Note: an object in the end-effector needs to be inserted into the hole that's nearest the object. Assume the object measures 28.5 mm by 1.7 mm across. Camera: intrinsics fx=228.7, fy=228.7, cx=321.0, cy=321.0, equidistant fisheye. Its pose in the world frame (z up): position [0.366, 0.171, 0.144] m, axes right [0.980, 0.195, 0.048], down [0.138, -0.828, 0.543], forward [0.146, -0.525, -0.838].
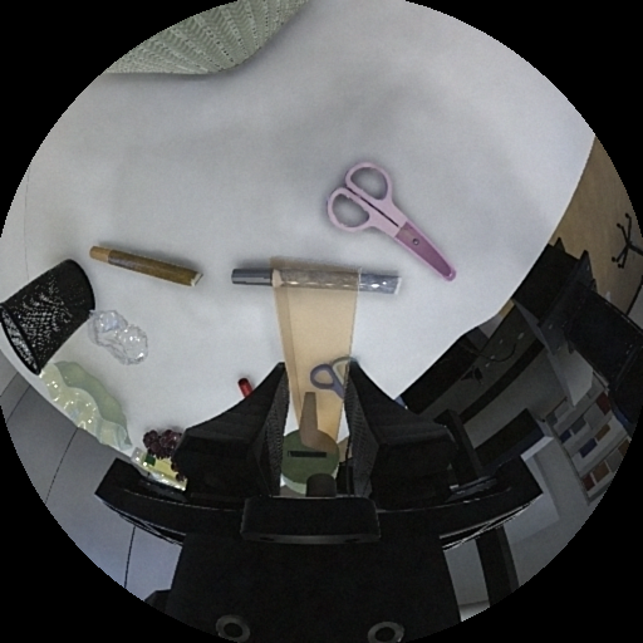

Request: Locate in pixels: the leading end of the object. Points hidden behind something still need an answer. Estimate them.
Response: (318, 448)
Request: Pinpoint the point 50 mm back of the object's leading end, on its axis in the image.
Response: (317, 425)
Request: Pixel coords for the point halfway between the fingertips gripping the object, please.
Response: (316, 376)
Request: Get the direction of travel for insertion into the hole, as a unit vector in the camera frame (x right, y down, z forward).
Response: [-0.01, 0.84, 0.54]
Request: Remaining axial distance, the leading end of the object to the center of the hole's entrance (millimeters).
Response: Hard to tell at this size: about 8 to 31 mm. A closer look would settle it.
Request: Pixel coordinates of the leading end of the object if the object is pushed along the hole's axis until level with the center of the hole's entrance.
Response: (318, 457)
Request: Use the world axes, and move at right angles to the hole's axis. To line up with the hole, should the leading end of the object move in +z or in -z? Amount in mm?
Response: -z, 3.9 mm
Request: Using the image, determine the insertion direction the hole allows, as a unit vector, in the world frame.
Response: [0.19, -0.98, 0.00]
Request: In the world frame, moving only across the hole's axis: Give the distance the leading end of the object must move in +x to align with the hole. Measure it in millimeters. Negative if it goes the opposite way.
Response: -9.8
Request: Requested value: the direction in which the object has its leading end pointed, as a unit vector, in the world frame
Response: [0.20, -0.97, -0.13]
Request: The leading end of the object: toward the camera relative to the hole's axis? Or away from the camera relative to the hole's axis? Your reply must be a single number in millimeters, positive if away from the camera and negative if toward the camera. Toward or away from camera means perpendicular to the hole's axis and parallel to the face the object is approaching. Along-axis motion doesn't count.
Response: -4.1
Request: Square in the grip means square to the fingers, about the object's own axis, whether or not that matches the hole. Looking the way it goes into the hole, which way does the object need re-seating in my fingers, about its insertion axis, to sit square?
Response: Counterclockwise
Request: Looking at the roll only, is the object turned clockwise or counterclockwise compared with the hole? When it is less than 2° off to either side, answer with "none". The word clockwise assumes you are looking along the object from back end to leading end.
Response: clockwise
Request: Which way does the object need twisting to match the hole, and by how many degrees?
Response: Counterclockwise, 18°
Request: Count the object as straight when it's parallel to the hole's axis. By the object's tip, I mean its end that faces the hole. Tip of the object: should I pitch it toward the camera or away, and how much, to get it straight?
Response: Toward, 7°
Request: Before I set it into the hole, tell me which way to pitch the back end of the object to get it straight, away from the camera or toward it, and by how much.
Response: Away from the camera by 7°
